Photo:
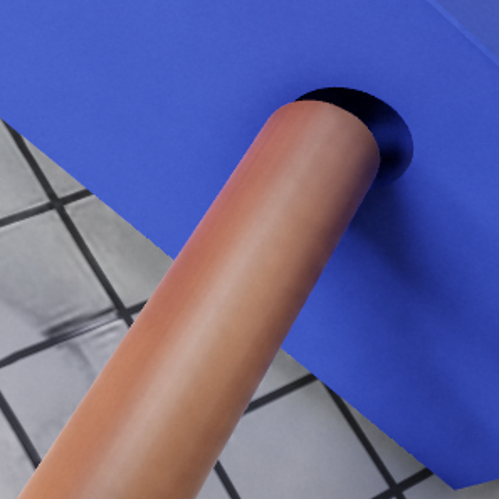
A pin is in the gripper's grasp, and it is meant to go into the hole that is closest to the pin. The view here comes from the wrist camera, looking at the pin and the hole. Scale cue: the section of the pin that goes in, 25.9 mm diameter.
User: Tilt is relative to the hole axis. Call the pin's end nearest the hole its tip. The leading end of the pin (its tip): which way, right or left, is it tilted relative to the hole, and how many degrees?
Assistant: Right, 4°
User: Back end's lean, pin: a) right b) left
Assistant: b
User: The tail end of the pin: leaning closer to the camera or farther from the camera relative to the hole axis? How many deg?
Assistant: 1 degree closer
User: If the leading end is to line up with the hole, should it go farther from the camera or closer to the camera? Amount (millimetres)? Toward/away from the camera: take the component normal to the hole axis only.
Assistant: 1.9 mm closer
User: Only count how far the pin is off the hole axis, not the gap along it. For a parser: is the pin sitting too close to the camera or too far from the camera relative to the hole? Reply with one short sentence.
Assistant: It is too far from the camera.
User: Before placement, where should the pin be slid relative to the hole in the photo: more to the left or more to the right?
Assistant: It should be slid more to the right.
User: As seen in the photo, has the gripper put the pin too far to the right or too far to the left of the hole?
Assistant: It has put it too far to the left.
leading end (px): (322, 146)
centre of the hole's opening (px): (345, 140)
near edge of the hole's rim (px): (368, 93)
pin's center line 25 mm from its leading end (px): (277, 221)
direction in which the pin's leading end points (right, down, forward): [0.51, -0.69, 0.51]
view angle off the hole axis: 43 degrees
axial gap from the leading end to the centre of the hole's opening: 2.4 mm
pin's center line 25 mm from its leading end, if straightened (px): (284, 226)
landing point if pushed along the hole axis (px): (325, 139)
